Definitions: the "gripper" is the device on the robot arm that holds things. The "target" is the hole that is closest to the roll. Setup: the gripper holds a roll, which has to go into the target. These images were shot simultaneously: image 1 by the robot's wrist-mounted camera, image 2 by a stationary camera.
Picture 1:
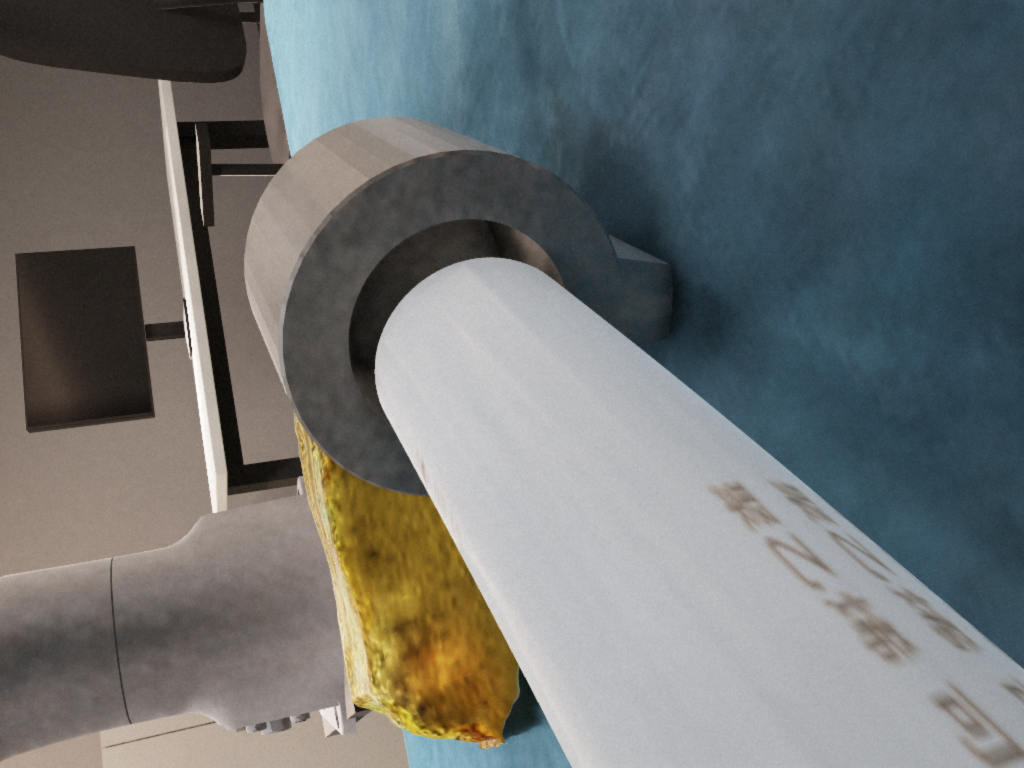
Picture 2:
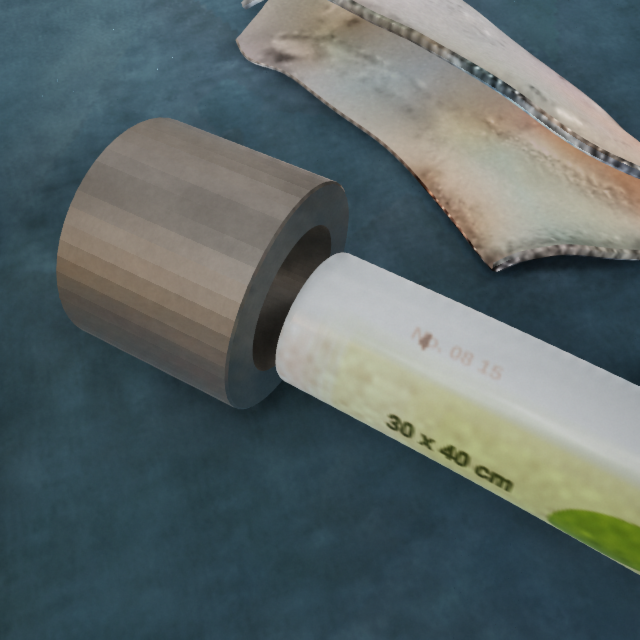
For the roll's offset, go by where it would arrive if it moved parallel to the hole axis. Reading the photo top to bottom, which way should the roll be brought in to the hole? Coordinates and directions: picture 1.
Toward the top
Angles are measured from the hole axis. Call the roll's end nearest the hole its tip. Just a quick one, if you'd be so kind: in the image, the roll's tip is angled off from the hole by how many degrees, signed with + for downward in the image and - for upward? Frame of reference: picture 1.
-3°
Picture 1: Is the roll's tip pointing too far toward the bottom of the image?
No
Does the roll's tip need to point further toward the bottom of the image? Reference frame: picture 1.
Yes
